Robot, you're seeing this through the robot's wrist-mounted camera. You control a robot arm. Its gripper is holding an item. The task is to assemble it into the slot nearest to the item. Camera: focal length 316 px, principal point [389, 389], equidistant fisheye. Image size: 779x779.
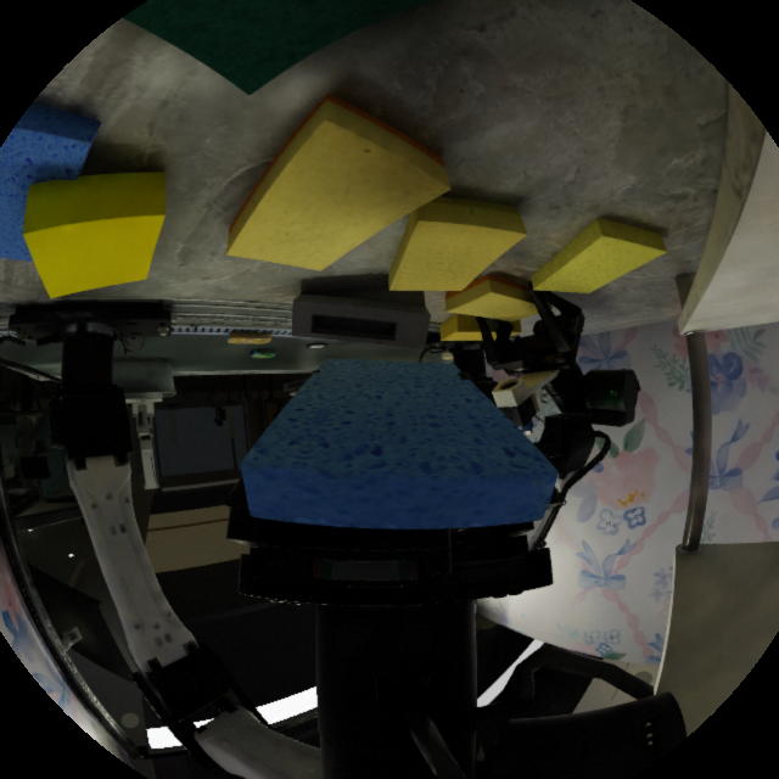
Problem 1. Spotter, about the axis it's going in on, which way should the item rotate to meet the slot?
Clockwise
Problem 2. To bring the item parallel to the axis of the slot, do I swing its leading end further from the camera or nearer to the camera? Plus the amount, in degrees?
nearer, 10.2°
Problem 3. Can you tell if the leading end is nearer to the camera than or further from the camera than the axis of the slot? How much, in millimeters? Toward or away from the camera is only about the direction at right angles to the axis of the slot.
nearer, 4.5 mm
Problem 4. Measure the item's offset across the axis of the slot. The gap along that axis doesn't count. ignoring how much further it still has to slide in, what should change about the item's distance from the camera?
make it farther
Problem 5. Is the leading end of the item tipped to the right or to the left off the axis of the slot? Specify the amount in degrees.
right, 2.0°
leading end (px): [390, 373]
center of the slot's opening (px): [353, 327]
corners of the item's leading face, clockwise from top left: [325, 358], [454, 363], [452, 388], [325, 383]
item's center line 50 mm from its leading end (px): [392, 401]
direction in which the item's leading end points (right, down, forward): [-0.02, -0.29, 0.96]
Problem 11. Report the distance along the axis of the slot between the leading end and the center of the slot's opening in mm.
Hard to tell at this size: roughly 85 to 115 mm. A closer look would help.
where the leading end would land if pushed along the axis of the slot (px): [384, 324]
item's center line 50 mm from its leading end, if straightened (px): [395, 419]
